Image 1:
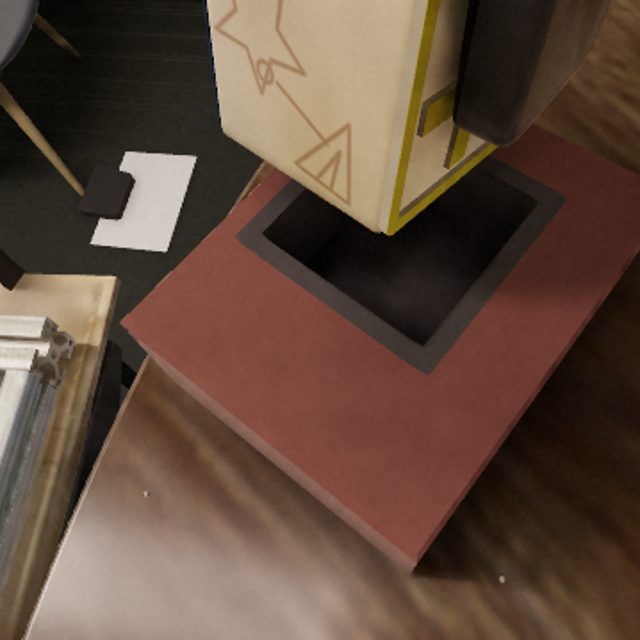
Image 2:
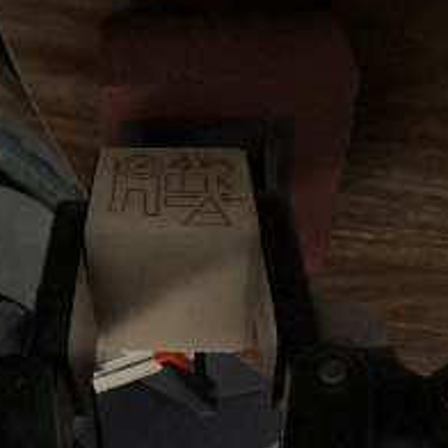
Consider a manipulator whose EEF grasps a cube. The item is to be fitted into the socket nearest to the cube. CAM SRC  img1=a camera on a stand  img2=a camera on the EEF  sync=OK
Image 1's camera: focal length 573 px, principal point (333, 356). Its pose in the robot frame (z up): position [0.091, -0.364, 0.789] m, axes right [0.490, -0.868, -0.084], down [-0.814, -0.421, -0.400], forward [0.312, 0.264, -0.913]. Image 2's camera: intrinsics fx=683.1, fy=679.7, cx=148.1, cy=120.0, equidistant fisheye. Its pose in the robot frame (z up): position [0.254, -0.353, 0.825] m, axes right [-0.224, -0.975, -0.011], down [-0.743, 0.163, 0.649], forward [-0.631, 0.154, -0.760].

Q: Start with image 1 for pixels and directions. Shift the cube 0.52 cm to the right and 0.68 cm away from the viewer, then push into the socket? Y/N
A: No. That move goes the wrong way. Swing the cube's rear end 9° to the left and 12° toward the viewer, pivoting on its leading end. Shift the cube 0.52 cm to the right and 0.68 cm toward the viewer. Then push it straight in.
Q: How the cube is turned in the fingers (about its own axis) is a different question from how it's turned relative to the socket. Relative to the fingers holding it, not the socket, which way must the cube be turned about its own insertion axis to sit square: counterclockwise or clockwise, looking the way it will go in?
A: Counterclockwise
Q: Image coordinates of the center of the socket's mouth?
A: (398, 217)
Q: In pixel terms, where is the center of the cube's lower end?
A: (363, 138)
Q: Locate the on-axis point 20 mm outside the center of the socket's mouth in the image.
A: (402, 118)
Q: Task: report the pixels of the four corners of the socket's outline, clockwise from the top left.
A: (379, 112), (542, 197), (422, 347), (257, 237)
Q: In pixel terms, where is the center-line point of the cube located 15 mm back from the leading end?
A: (378, 32)
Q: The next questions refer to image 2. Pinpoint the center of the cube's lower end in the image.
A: (172, 205)
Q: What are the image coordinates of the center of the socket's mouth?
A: (208, 179)
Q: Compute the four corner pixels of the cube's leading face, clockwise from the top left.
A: (97, 146), (245, 143), (240, 259), (107, 261)
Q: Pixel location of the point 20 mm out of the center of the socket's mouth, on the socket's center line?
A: (212, 246)
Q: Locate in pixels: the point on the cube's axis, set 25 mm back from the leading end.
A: (172, 277)
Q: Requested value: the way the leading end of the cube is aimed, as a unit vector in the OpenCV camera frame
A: [0.03, -0.44, 0.90]
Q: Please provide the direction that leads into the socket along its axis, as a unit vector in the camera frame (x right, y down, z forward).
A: [0.01, -0.65, 0.76]
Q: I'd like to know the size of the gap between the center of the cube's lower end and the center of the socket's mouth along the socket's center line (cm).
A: 1.00 cm
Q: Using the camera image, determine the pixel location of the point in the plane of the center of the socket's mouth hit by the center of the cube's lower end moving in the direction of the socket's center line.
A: (172, 173)
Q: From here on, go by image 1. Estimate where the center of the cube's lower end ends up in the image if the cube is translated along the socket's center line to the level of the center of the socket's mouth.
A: (365, 184)
